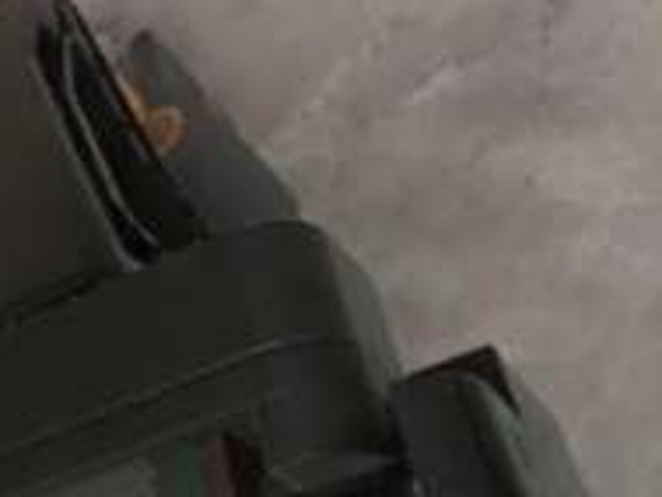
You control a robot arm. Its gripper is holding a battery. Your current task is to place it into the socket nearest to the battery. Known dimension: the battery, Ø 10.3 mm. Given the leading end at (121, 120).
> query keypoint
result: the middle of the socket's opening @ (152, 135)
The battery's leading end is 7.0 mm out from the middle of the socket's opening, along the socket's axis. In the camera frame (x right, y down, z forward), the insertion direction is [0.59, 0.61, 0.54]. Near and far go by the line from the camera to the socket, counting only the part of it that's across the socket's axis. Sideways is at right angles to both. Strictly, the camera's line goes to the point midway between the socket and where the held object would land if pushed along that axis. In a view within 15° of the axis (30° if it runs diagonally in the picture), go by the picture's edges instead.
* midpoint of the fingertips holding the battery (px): (7, 10)
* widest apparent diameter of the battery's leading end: 57 px
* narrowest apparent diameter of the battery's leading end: 44 px
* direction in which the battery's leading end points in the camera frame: [0.43, 0.46, 0.78]
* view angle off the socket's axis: 56.8°
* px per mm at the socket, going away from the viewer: 3.0
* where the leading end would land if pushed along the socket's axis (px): (144, 143)
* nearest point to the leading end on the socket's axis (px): (129, 112)
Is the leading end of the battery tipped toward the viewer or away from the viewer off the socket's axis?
away
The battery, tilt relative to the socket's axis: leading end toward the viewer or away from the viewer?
away
